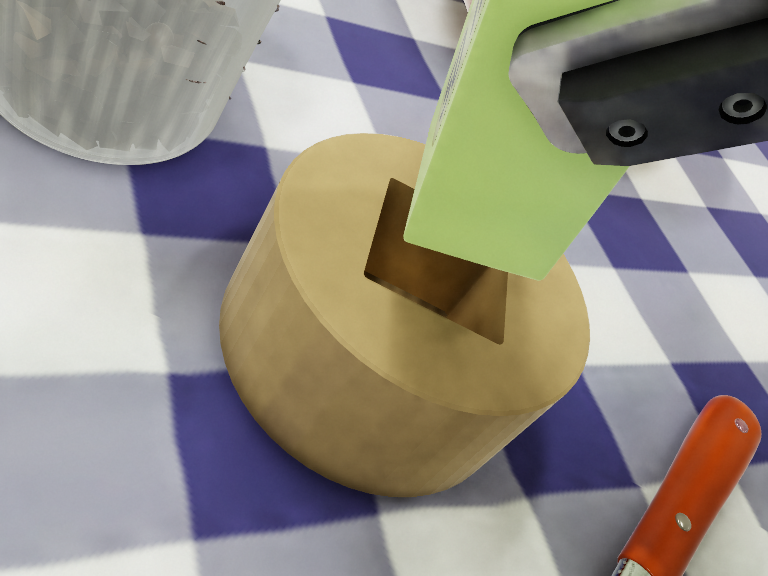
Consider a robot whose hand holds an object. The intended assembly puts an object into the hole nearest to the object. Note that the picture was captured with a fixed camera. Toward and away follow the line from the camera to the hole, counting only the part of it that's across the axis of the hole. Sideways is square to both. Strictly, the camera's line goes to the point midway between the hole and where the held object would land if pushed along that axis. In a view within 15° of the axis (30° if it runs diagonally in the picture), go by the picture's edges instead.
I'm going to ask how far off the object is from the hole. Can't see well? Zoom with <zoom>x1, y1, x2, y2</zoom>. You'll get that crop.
<zoom>200, 0, 650, 450</zoom>
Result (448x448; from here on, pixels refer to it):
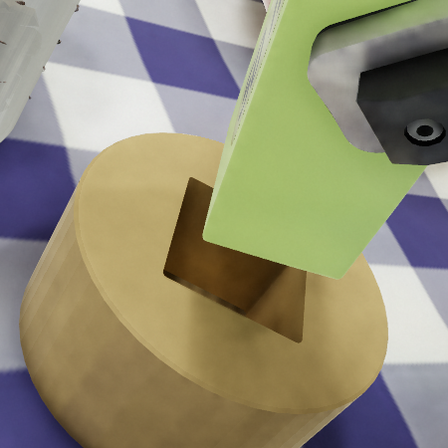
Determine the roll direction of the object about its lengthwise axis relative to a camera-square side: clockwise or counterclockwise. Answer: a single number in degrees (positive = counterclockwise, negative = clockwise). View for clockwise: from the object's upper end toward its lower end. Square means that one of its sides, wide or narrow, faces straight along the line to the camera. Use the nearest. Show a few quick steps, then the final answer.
Across its lower end, its midline runs from (216, 187) to (344, 222)
Square to the camera, that would run from (220, 174) to (340, 235)
So it's rolled about 14° counterclockwise
So: 14
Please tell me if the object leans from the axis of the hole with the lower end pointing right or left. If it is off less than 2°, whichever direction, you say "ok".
right
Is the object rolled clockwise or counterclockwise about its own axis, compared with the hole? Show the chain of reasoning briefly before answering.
Across its lower end, its midline runs from (216, 187) to (344, 222)
Matched to the hole, that would run from (216, 184) to (344, 225)
So it's rolled about 3° counterclockwise
So: counterclockwise
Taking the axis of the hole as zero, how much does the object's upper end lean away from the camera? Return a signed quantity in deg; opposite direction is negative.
-22
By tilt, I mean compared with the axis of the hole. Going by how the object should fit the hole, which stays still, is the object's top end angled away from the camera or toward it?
The top end is angled 22 degrees toward the camera.
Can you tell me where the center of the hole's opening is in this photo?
(242, 255)
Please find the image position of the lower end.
(280, 205)
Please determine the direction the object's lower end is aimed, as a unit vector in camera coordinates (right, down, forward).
[-0.16, 0.43, 0.89]
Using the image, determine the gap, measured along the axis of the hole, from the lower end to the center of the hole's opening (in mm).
17.8 mm
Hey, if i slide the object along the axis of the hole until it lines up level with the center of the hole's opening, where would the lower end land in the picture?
(240, 256)
